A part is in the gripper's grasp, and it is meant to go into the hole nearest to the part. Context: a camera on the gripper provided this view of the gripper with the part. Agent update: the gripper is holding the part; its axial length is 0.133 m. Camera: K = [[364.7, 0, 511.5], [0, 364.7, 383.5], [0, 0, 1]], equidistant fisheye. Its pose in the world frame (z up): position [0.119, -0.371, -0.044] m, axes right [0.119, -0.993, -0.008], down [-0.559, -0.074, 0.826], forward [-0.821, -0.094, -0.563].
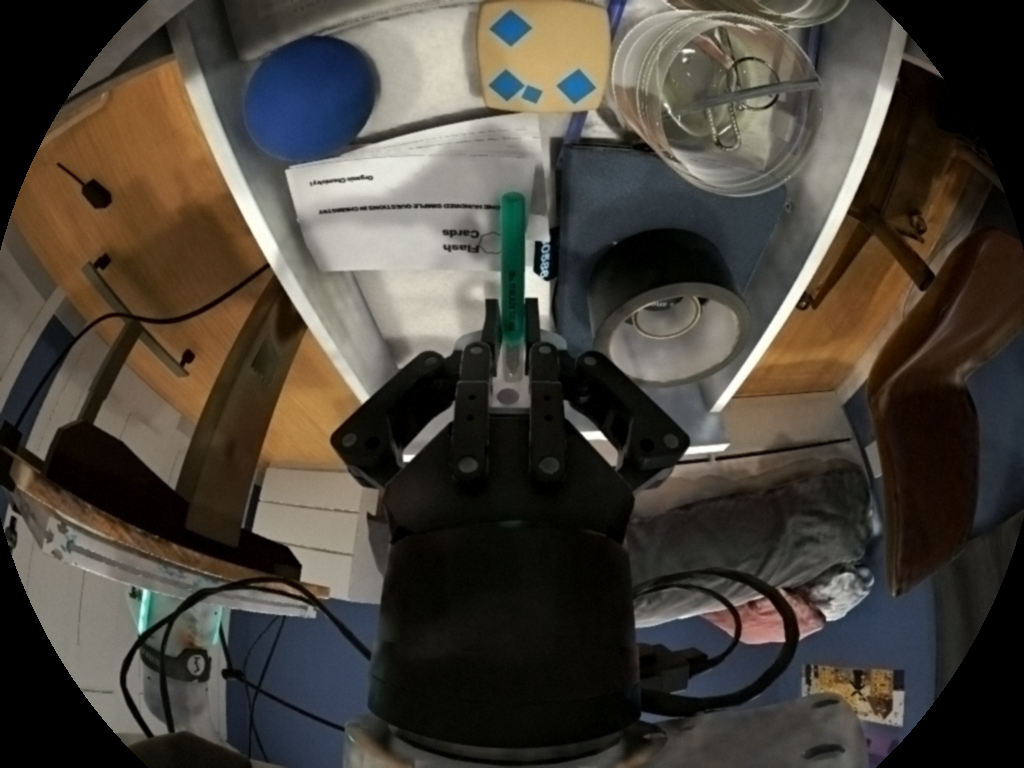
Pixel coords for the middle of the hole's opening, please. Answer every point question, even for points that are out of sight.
[508, 396]
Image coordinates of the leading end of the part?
[512, 381]
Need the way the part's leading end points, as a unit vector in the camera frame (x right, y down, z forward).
[0.00, 0.55, 0.84]
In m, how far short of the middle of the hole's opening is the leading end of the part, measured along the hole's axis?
0.0189 m
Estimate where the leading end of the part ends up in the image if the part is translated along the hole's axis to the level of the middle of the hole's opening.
[512, 396]
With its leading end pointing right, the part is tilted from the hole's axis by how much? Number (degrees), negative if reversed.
0
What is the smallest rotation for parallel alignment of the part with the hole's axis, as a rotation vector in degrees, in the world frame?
[0, 1, 0]
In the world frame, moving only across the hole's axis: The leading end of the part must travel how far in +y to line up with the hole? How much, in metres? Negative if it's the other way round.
0.0034
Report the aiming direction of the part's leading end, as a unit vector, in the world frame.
[-0.99, -0.12, -0.02]
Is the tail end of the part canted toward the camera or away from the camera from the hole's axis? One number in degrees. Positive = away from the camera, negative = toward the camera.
-1
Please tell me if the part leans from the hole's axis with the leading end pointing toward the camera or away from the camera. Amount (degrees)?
away, 1°
